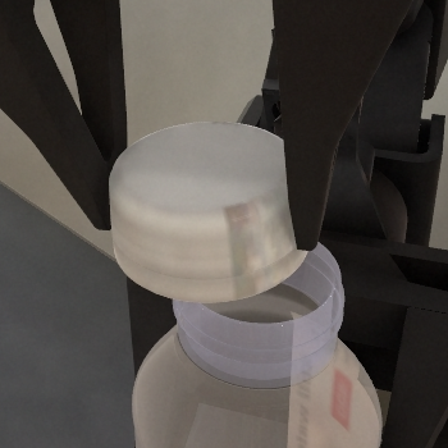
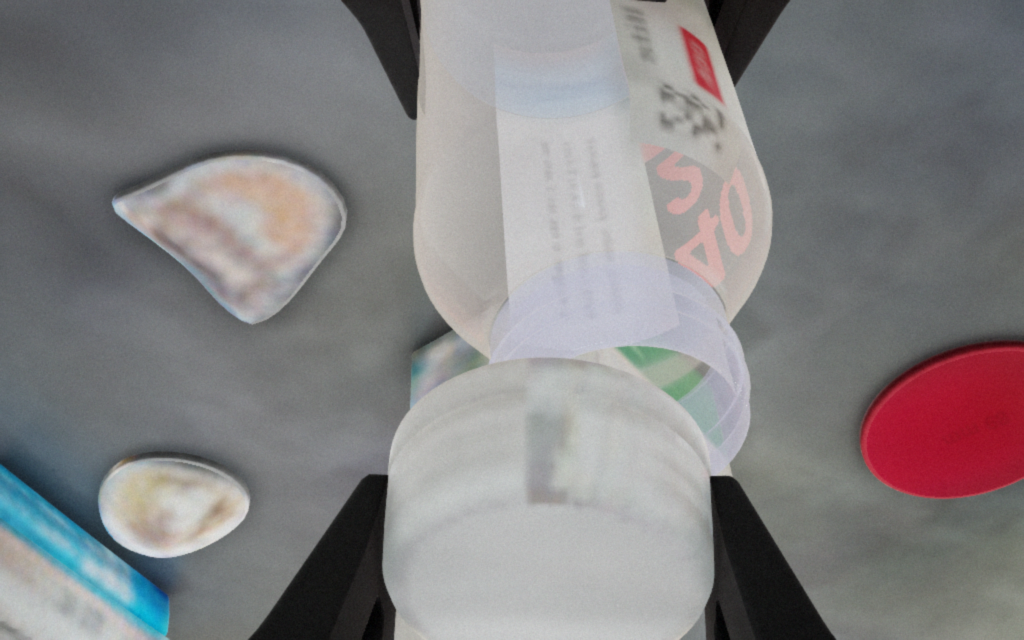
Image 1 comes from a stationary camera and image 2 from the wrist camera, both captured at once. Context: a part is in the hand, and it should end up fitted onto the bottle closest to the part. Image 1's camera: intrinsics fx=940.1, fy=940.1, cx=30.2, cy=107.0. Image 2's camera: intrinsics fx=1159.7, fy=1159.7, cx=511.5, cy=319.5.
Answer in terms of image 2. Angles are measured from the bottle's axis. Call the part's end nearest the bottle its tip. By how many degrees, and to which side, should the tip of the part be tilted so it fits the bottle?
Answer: 5° to the left

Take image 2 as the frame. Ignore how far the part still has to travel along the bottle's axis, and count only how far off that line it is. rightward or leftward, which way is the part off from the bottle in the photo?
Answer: leftward

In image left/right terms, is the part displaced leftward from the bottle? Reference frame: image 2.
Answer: Yes

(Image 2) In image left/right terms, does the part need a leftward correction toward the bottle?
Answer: No
